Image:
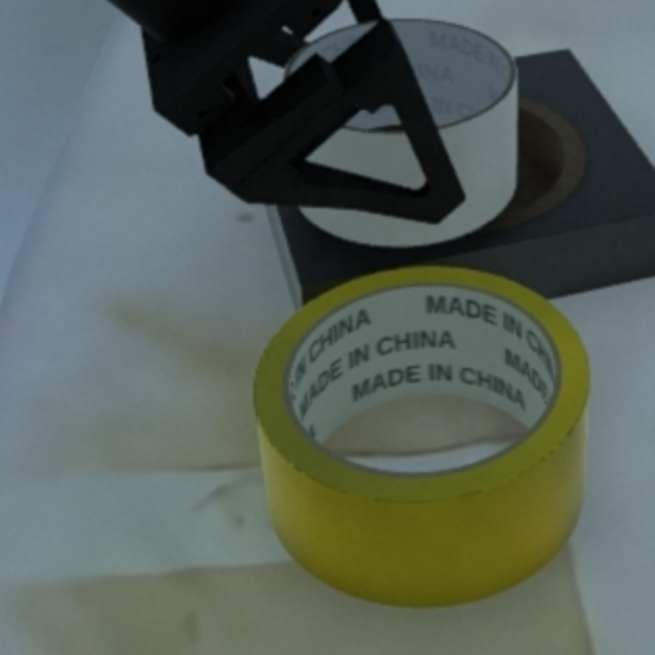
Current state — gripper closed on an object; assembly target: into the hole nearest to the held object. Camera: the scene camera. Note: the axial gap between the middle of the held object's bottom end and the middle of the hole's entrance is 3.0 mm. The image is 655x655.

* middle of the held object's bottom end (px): x=405, y=179
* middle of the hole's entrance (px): x=457, y=155
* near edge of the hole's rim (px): x=461, y=221
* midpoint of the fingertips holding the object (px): x=422, y=146
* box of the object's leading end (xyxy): [293, 120, 516, 246]
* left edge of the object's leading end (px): x=293, y=184
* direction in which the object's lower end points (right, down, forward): [-0.03, 0.85, 0.52]
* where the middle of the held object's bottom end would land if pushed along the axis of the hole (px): x=406, y=186
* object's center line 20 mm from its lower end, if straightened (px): x=403, y=133
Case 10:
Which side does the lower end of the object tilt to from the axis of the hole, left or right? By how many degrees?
0 degrees
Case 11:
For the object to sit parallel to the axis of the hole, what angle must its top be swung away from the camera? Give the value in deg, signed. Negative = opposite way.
-1
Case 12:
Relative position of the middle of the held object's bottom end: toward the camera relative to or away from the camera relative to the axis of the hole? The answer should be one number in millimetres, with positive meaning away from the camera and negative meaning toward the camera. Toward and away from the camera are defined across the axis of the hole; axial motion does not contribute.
-18.7
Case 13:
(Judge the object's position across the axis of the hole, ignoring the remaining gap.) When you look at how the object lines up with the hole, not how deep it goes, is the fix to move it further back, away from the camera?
Yes
